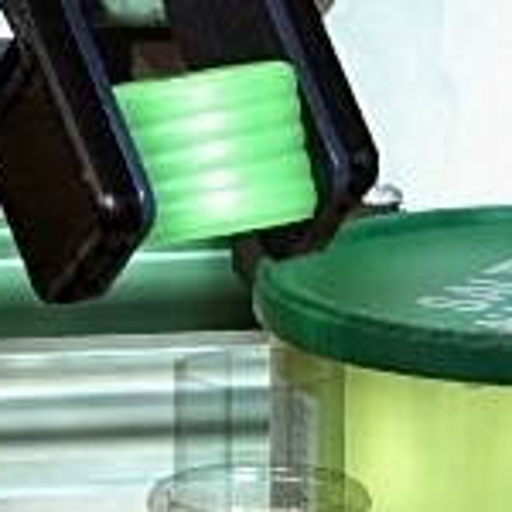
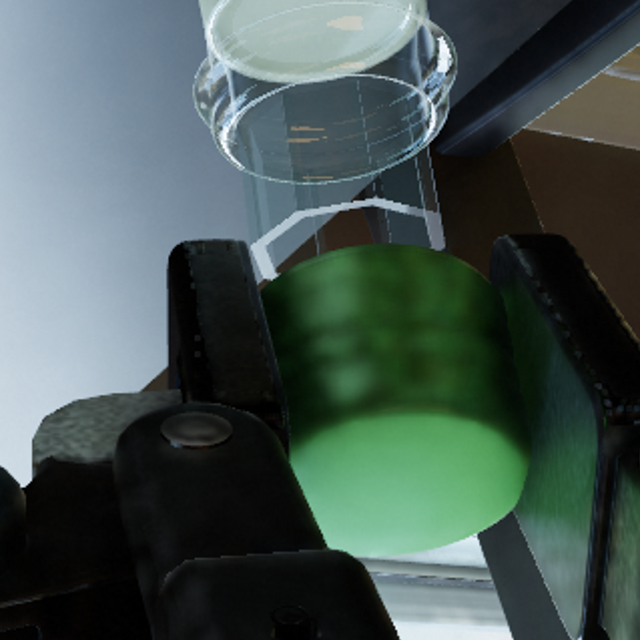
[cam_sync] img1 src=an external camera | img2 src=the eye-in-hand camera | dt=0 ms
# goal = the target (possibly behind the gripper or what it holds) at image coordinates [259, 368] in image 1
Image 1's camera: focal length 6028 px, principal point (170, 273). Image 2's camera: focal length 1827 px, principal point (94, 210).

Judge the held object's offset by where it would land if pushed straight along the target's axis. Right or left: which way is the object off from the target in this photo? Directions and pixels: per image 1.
It's off to the left.
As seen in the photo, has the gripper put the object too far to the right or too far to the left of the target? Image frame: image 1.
It has put it too far to the left.
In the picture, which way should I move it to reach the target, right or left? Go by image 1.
right
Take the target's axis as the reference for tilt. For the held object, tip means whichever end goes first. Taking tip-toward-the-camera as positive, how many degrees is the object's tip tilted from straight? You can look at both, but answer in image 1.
11 degrees
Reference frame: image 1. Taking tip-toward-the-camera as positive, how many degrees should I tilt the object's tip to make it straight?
-11 degrees
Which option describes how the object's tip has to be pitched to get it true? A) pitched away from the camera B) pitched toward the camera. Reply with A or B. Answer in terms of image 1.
A
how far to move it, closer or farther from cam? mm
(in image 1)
closer, 7.9 mm
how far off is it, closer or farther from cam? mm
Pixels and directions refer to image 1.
farther, 7.9 mm
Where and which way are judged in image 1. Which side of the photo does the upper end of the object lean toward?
The left.
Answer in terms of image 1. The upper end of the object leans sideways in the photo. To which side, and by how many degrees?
Left, 9°
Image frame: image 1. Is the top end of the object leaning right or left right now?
Left
